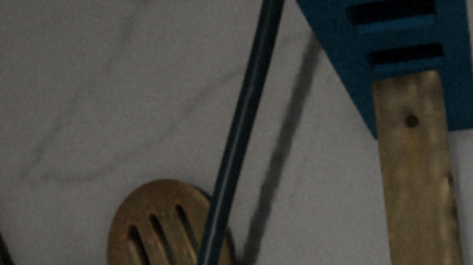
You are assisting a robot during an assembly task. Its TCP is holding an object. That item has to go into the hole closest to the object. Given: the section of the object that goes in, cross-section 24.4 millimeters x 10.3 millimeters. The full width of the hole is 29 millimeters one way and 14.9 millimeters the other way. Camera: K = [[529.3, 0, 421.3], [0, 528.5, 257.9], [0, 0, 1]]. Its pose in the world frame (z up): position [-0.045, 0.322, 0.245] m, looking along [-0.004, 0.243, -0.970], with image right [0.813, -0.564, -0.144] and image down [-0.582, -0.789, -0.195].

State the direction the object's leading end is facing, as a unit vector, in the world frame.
[0.47, 0.88, -0.01]
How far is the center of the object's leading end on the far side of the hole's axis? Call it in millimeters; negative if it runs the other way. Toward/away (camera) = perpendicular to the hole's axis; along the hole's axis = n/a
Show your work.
Leading end at [406, 80], hole at [405, 58]
Gap along the axis ≈ 12.8 mm
Pushed straight in, it lands at [404, 48]
Its miss has a component of 9.8 px towards the camera
Scale that way ≈ 1.57 px/mm
Offset = 9.8 / 1.57 = 6.2 mm
Final answer: -6.2
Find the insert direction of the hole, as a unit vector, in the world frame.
[0.53, 0.85, 0.00]
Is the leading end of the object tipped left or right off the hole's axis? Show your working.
Leading end at [406, 80]
50 mm back along its center line: [421, 212]
If it were straight, that would be at [413, 213]
The difference has a component of 8.6 px right
At about 2.94 px/mm, that's 8.6 / 2.94 = 2.9 mm
Its back end leans asin(2.9 / 50) = 3° that way, so its leading end points left
Final answer: Left
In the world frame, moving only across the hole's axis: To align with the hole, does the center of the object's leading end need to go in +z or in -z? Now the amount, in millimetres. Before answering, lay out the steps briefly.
Move right ≈ 0.2 mm, along [0.84, -0.52, -0.15]
Move away from the camera ≈ 6.2 mm, along [-0.12, 0.08, -0.99]
z: 0.2 × -0.15 + 6.2 × -0.99 = -6.2 mm
Final answer: -z, 6.2 mm
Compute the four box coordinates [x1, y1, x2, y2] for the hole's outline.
[363, 41, 445, 74]
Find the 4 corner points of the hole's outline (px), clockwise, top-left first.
[363, 52], [441, 41], [445, 64], [372, 74]
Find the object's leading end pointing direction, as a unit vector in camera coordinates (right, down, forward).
[-0.11, -0.97, 0.22]
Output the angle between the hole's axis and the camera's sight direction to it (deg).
57°
